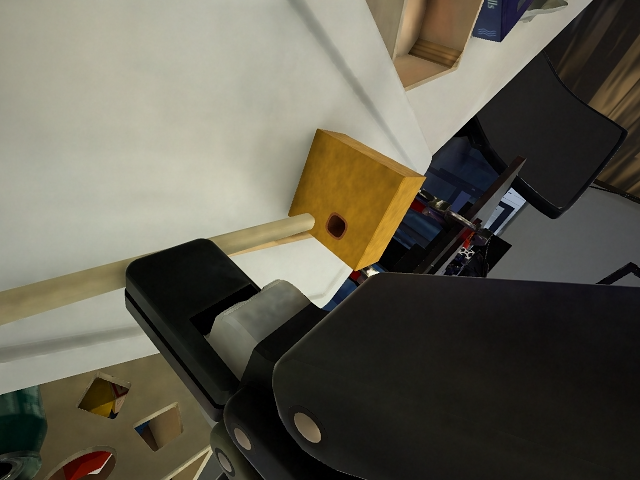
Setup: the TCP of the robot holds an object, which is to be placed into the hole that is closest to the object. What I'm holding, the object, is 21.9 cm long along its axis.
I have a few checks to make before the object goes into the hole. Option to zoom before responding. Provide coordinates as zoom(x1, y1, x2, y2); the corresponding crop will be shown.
zoom(230, 110, 410, 290)
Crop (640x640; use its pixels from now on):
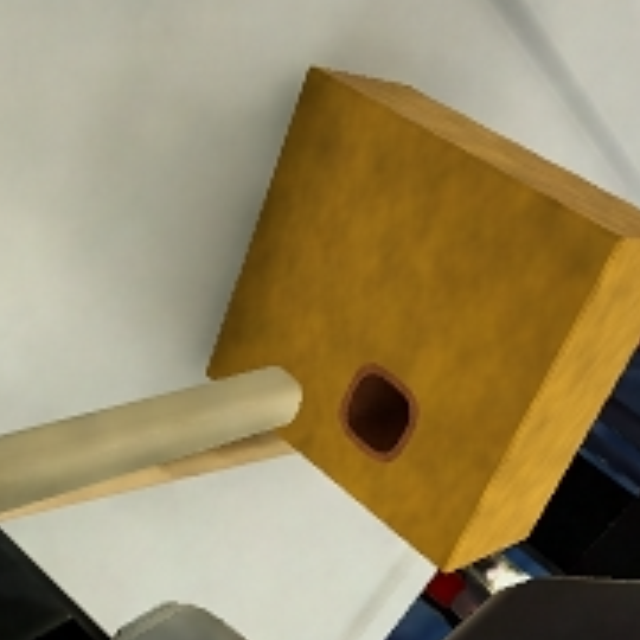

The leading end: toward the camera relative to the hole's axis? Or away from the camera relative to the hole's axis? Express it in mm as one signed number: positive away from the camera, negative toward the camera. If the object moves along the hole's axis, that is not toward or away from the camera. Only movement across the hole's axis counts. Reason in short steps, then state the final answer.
Leading end at (281, 394), hole at (377, 413)
Gap along the axis ≈ 29.1 mm
Pushed straight in, it lands at (423, 370)
Its miss has a component of 52.8 px toward the camera
Scale that way ≈ 5.67 px/mm
Offset = 52.8 / 5.67 = 9.3 mm
So: -9.3

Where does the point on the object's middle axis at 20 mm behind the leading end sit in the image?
(151, 431)

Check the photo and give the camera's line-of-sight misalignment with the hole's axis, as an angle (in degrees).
38

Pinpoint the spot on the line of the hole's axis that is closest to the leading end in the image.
(235, 443)
